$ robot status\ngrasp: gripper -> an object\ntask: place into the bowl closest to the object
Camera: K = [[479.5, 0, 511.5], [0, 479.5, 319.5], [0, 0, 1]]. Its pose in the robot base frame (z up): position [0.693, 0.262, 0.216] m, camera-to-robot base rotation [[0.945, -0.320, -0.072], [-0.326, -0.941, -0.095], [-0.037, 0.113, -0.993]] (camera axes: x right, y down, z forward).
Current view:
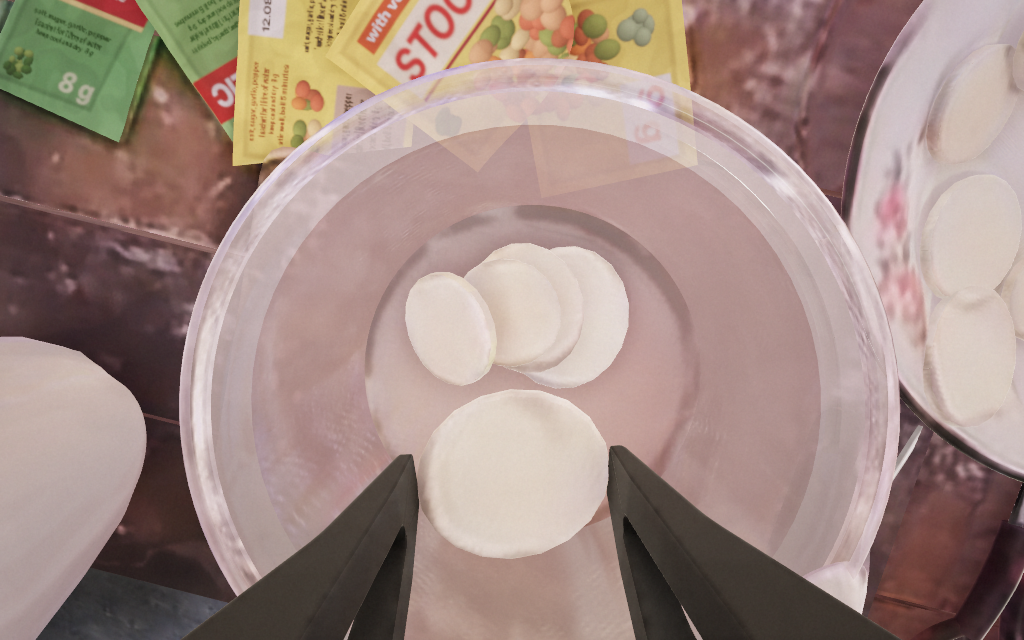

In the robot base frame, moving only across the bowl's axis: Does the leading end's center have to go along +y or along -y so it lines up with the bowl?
+y
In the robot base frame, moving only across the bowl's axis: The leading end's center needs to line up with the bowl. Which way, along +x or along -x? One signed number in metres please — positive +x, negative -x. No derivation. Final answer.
+0.0058
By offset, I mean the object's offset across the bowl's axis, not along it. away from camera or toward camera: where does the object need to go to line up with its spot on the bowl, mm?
toward camera, 6.2 mm
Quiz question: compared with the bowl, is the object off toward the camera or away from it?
Away from it
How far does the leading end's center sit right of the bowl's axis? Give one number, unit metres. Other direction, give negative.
-0.0039
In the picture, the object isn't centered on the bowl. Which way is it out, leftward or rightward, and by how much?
Leftward, 3.9 mm
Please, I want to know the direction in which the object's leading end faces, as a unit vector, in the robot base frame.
[-0.05, -0.07, -1.00]
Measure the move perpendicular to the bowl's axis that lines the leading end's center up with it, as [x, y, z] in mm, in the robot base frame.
[5.8, 4.3, 0.0]
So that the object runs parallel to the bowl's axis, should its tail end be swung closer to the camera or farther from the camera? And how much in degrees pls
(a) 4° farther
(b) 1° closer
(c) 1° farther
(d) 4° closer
a
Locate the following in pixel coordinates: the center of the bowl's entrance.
(530, 436)
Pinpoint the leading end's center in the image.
(513, 469)
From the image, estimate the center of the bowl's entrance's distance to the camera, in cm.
12.3 cm
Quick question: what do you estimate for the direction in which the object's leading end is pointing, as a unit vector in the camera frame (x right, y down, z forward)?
[0.01, -0.04, 1.00]
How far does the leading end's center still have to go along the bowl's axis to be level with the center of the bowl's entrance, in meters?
0.0060 m
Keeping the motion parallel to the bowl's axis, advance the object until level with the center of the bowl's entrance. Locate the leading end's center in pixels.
(513, 459)
